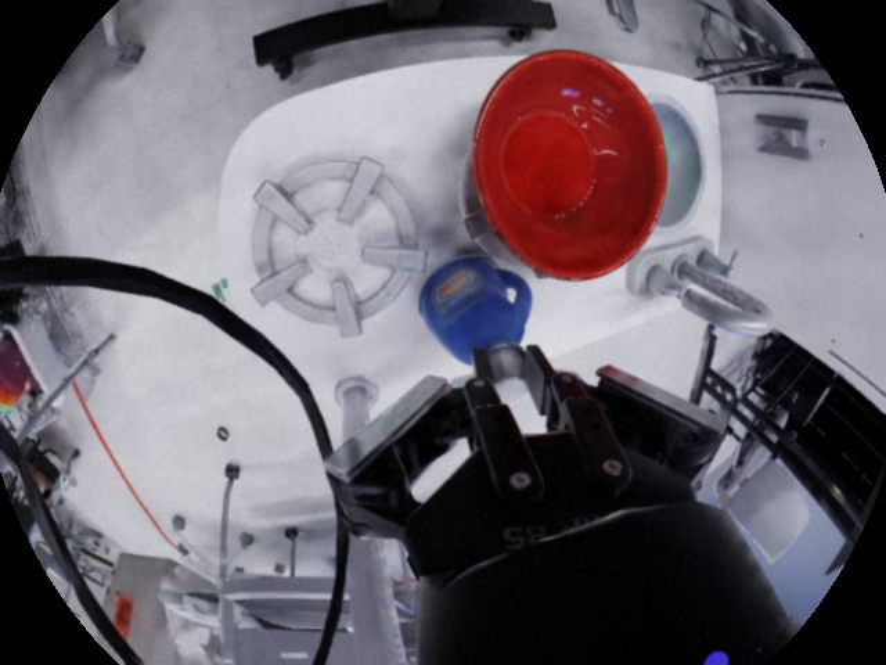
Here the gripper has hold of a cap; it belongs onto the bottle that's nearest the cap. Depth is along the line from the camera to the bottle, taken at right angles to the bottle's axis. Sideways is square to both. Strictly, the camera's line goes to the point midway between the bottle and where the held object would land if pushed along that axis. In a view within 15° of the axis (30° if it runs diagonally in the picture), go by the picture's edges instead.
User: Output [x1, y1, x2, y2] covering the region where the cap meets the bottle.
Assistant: [410, 280, 550, 420]
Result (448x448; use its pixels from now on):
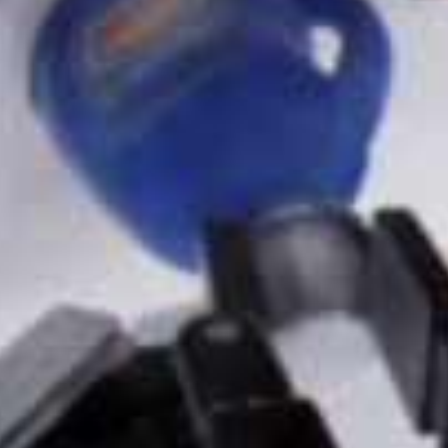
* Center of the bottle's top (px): [273, 209]
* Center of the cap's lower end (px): [298, 252]
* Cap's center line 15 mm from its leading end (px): [310, 313]
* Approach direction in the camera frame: [-0.21, -0.46, 0.86]
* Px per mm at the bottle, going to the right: 5.5
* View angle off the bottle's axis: 37°
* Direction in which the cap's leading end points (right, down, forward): [0.01, -0.61, 0.79]
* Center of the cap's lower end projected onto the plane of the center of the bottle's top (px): [276, 219]
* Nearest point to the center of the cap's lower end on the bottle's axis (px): [296, 241]
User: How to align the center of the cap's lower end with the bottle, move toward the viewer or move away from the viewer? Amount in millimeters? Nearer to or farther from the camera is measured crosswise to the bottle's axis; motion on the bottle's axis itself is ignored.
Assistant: 2.2 mm toward
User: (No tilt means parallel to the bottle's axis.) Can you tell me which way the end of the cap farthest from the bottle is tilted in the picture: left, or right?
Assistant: Left
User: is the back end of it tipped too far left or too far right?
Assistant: left
